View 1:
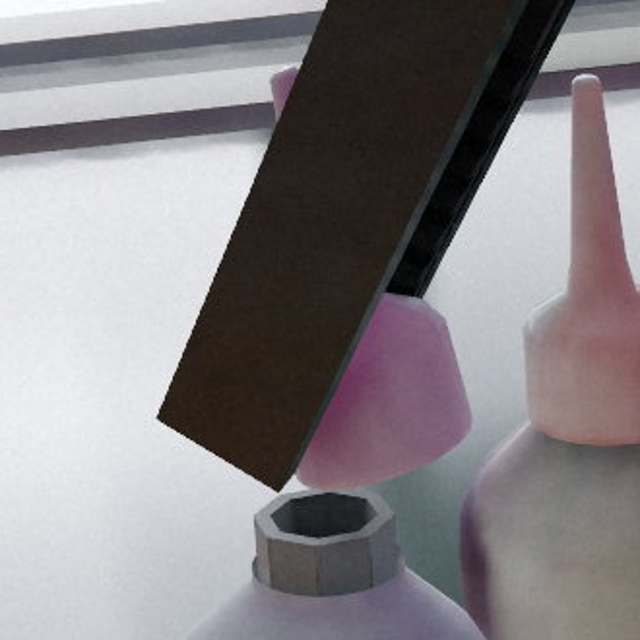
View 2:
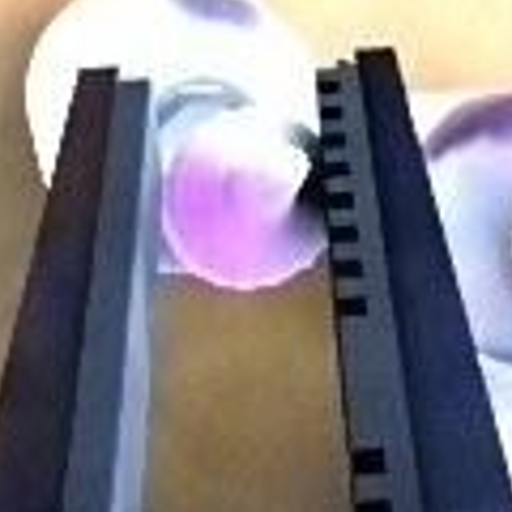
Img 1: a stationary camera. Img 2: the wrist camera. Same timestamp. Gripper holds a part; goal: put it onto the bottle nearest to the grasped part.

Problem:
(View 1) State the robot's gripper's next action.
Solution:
Swing the part's rear end 11° right and 8° closer to the camera, pivoting on its leading end. Move the part 6 mm left and 1 mm closer to the camera. Then push it straight on.
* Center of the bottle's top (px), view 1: (323, 514)
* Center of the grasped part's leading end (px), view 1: (385, 455)
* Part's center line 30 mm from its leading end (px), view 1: (295, 127)
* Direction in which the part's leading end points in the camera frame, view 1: [0.28, 0.90, 0.33]
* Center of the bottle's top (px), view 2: (203, 149)
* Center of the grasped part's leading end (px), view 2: (242, 202)
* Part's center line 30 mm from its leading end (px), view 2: (277, 170)
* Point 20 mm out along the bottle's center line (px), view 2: (212, 176)
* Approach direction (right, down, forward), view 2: [-0.15, -0.01, 0.99]
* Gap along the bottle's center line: 5 mm
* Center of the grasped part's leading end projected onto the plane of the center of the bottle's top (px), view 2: (239, 195)
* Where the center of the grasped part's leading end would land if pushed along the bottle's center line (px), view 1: (388, 505)
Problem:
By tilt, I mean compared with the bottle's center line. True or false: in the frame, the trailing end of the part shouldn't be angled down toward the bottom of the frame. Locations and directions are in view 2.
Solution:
False
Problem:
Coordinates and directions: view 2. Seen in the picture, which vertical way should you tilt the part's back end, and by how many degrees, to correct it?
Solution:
Down, 14°
